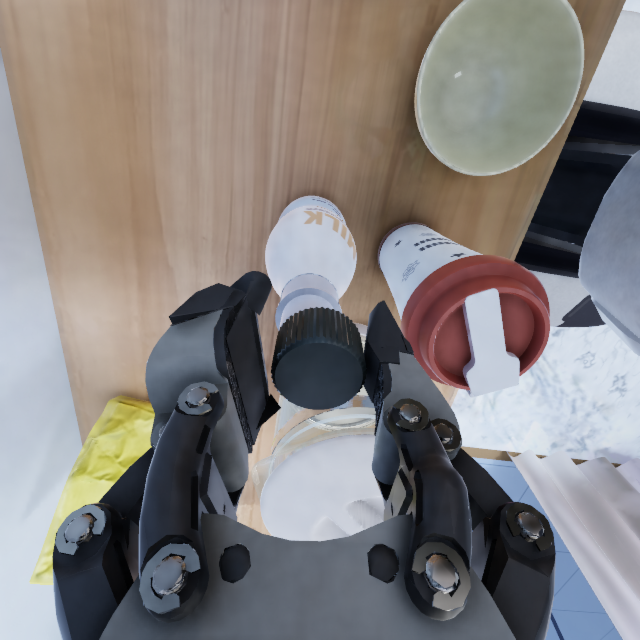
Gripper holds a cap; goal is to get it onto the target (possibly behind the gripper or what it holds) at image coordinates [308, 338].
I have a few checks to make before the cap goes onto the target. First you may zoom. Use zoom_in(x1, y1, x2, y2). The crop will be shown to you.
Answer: zoom_in(260, 230, 420, 390)
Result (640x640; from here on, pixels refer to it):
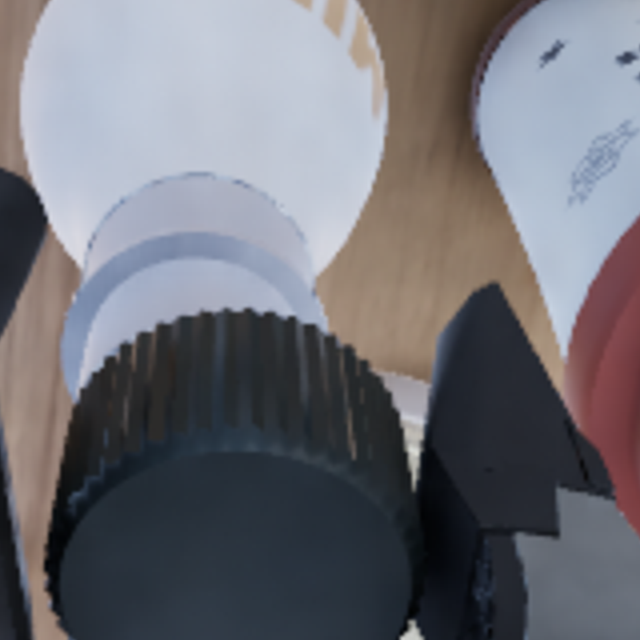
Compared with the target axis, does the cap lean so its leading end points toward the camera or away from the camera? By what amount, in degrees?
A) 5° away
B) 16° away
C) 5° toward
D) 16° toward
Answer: C
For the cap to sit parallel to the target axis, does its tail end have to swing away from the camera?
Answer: no
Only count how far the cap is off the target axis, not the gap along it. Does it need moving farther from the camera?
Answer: Yes.
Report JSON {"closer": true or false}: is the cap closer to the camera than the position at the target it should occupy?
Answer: {"closer": true}
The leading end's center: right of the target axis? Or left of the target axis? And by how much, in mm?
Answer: 4 mm right
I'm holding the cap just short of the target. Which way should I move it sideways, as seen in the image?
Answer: Left.
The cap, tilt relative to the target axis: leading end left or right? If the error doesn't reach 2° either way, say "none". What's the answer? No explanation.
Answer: none
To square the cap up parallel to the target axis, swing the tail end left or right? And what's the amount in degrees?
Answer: 1° right
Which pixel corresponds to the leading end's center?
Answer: [235, 453]
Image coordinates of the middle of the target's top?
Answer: [193, 432]
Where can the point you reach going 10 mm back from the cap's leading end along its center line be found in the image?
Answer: [235, 520]
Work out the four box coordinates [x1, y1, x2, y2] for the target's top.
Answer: [71, 322, 314, 534]
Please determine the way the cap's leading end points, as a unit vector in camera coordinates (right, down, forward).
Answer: [0.00, -0.53, 0.85]
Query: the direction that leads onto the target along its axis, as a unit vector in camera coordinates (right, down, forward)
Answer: [-0.01, -0.45, 0.89]
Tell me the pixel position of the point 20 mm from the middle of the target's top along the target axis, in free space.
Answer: [190, 538]
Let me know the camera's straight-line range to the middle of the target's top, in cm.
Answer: 14.6 cm
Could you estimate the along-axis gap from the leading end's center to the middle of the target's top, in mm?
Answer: 18
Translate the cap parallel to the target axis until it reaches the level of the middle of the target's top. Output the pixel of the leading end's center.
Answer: [233, 366]
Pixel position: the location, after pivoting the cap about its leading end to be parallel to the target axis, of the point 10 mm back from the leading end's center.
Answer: [236, 512]
